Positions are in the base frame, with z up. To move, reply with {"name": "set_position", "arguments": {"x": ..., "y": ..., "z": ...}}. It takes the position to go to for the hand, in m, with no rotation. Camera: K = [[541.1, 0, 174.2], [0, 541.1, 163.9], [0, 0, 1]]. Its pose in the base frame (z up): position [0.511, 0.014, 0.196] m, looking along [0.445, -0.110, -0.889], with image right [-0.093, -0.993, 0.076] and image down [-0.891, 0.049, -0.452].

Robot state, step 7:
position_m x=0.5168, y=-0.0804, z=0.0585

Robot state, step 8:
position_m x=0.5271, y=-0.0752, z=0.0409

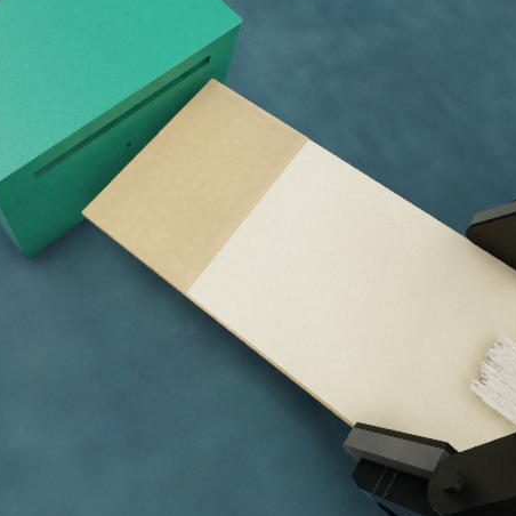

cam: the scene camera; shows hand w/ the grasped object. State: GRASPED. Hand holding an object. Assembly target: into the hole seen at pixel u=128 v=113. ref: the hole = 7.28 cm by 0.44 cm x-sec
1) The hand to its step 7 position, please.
{"name": "set_position", "arguments": {"x": 0.5168, "y": -0.0804, "z": 0.0585}}
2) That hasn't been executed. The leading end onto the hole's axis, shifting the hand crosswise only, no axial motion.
{"name": "set_position", "arguments": {"x": 0.5251, "y": -0.0724, "z": 0.0521}}
